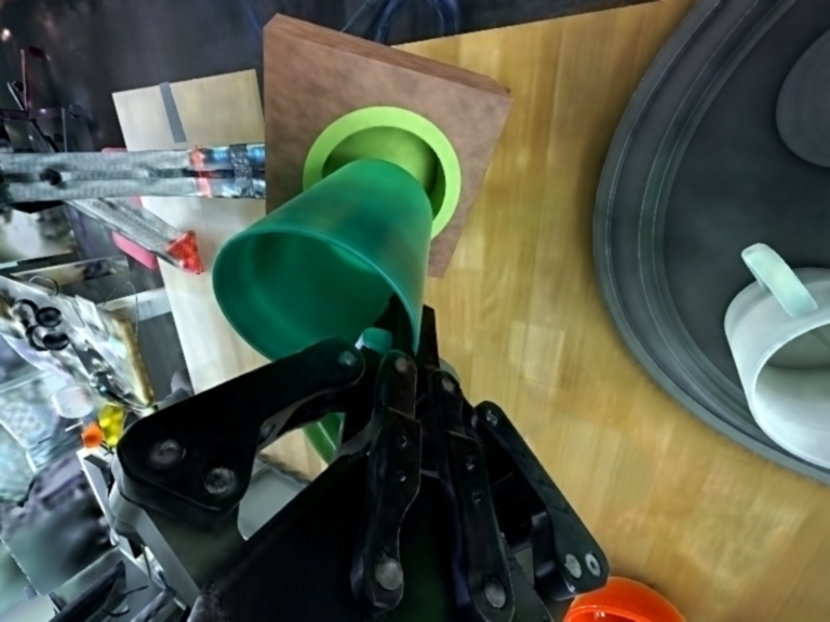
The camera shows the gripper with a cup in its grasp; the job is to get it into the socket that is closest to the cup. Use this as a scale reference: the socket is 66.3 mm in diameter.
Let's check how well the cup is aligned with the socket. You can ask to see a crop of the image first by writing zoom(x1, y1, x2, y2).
zoom(230, 30, 600, 400)
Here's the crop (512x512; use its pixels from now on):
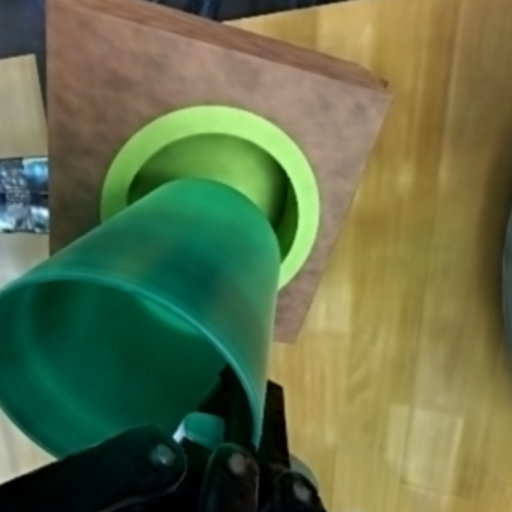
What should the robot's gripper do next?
Tilt the cup's tail end 20 degrees to the right and 4 degrees further from the camera, pivoting on its leading end. Move the cup 3.9 mm to the right and 4.7 mm nearer to the camera. Then guide it straight in.
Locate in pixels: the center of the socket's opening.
[213, 225]
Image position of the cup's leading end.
[207, 252]
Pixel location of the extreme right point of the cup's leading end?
[280, 253]
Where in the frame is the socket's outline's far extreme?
[224, 297]
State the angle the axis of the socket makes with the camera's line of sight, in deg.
27
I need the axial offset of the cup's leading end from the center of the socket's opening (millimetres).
10.8
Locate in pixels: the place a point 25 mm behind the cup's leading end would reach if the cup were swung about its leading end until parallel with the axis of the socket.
[213, 290]
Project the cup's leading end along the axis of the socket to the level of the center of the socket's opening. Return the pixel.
[205, 238]
